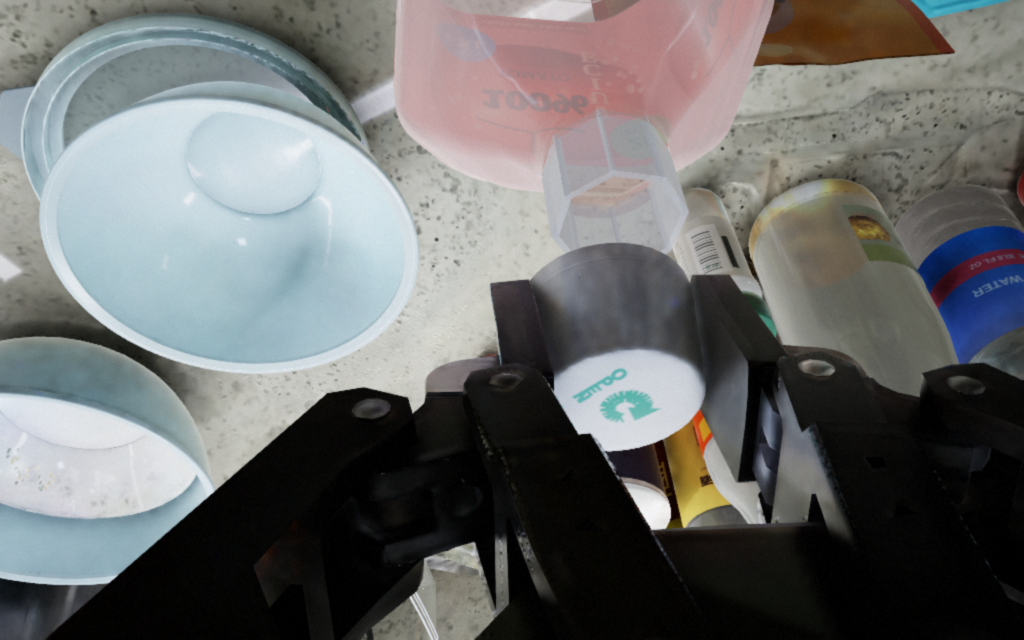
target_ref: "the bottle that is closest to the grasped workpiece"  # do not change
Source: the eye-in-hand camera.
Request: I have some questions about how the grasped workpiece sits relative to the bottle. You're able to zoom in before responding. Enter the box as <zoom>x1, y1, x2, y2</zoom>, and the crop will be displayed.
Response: <zoom>430, 40, 850, 460</zoom>
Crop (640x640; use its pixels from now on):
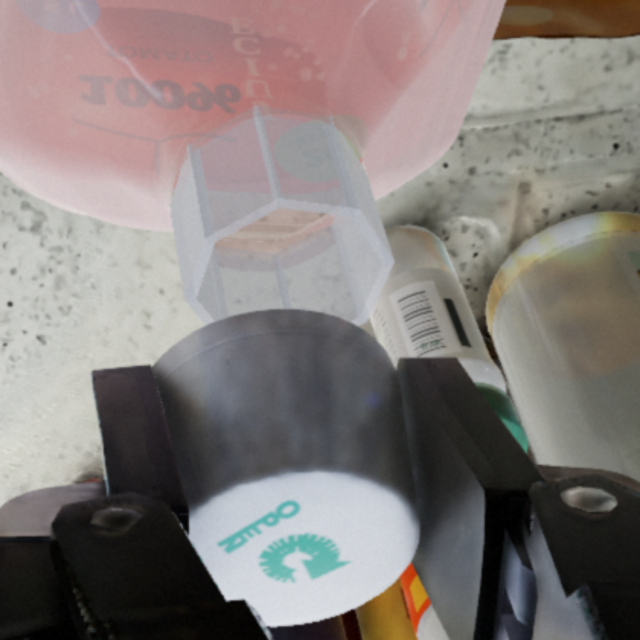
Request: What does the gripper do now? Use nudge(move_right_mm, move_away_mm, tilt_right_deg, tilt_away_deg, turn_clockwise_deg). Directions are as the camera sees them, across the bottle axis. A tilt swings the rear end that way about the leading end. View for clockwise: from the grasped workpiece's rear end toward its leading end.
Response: nudge(6.2, -3.7, 1, 0, 0)
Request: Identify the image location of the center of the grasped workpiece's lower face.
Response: [265, 405]
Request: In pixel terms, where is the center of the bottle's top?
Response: [288, 281]
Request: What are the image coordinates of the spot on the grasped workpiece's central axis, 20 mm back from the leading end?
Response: [288, 530]
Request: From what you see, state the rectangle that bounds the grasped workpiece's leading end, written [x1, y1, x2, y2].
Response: [134, 307, 397, 490]
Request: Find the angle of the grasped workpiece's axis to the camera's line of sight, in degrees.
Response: 47°
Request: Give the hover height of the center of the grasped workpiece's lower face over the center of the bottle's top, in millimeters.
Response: 17 mm
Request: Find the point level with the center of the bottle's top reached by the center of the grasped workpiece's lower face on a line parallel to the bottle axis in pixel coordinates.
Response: [246, 312]
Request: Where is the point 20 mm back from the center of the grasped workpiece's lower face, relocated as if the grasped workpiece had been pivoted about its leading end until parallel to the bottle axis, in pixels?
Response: [290, 529]
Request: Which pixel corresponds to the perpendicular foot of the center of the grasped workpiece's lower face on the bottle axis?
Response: [310, 373]
